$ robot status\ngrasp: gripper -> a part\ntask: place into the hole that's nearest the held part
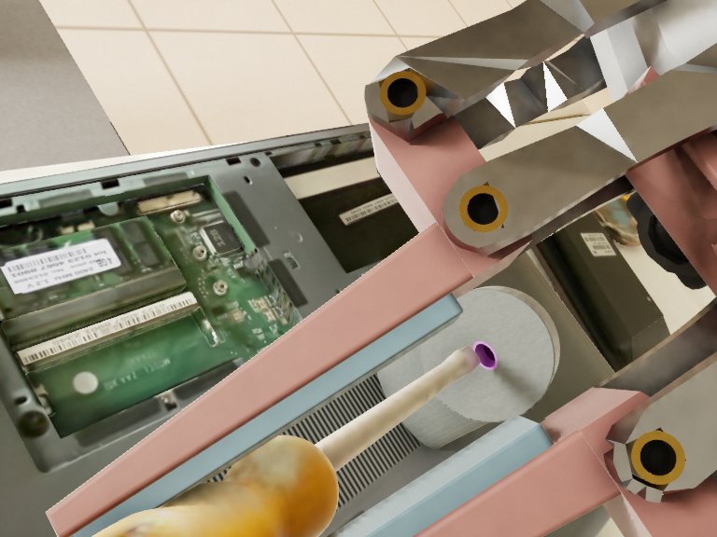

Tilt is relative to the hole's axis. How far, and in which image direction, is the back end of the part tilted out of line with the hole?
3° to the left

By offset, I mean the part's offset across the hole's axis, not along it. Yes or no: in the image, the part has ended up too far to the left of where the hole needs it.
Yes

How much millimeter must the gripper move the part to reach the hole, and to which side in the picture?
3.3 mm to the right

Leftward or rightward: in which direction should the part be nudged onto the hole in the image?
Rightward

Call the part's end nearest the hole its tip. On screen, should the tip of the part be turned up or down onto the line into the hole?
down

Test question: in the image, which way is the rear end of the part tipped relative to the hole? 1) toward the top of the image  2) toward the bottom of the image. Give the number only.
2

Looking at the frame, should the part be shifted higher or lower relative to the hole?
Lower

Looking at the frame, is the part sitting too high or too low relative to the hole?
Too high

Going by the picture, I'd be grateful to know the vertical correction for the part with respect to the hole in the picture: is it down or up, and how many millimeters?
Down, 0.9 mm
